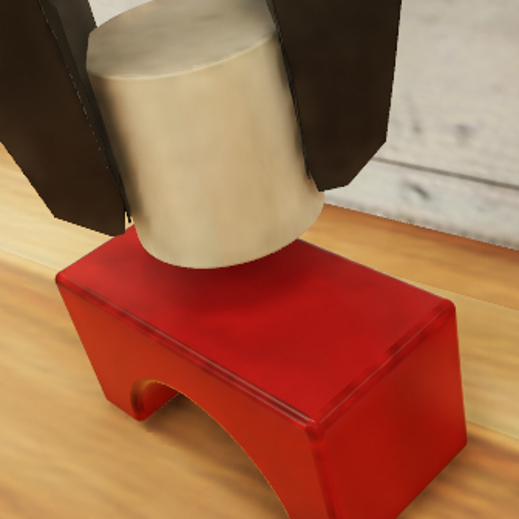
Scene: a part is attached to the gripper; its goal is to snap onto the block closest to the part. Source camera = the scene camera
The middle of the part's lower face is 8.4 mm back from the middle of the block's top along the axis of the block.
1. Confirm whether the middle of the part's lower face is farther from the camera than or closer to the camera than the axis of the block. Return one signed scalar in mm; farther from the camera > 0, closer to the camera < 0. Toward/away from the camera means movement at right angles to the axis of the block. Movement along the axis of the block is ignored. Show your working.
Leading end at [231, 212], block at [235, 284]
Gap along the axis ≈ 8.4 mm
Pushed straight on, it lands at [243, 257]
Its miss has a component of 24.7 px farther from the camera
Scale that way ≈ 3.73 px/mm
Offset = 24.7 / 3.73 = 6.6 mm
Answer: 6.6

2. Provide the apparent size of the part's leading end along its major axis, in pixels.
191

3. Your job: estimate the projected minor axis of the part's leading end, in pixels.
99

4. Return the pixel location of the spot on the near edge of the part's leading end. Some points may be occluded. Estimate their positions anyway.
[246, 264]

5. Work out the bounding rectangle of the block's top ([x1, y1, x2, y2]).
[48, 187, 460, 430]

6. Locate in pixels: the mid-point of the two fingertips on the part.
[221, 173]

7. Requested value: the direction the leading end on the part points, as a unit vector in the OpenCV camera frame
[0.18, 0.78, 0.60]

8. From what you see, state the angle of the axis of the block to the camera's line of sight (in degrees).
54

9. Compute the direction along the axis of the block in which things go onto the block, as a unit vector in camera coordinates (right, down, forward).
[0.18, 0.78, 0.60]

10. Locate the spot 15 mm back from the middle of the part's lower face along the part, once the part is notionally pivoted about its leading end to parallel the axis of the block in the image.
[208, 123]
